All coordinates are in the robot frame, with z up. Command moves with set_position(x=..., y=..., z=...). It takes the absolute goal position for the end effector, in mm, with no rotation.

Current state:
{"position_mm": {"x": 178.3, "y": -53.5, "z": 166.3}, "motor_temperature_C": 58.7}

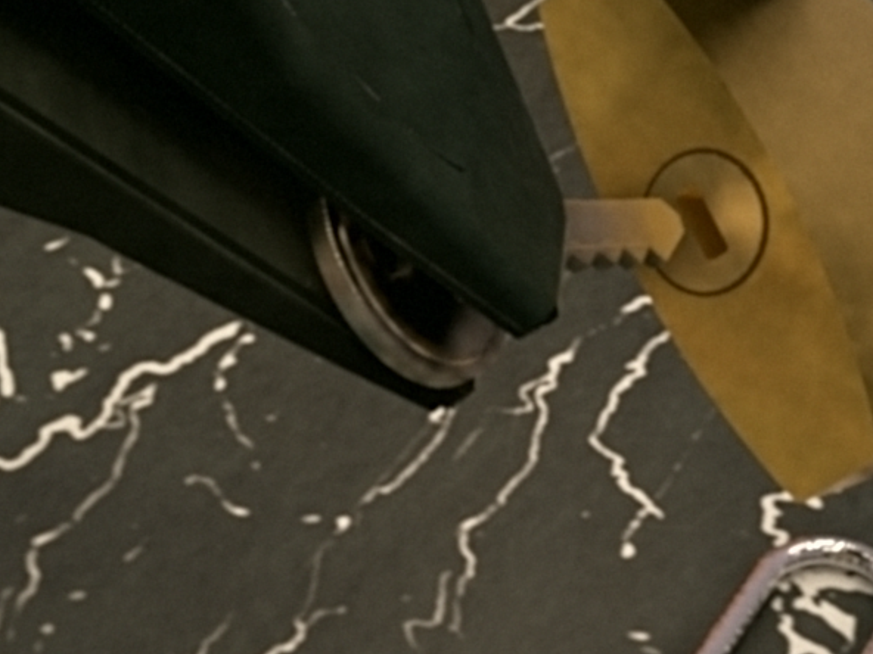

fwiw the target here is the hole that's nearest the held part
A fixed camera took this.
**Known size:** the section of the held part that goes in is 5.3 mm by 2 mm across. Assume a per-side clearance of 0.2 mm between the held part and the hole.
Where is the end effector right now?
{"x": 178.3, "y": -53.5, "z": 166.3}

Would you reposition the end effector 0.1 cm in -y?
set_position(x=178.3, y=-54.5, z=166.3)
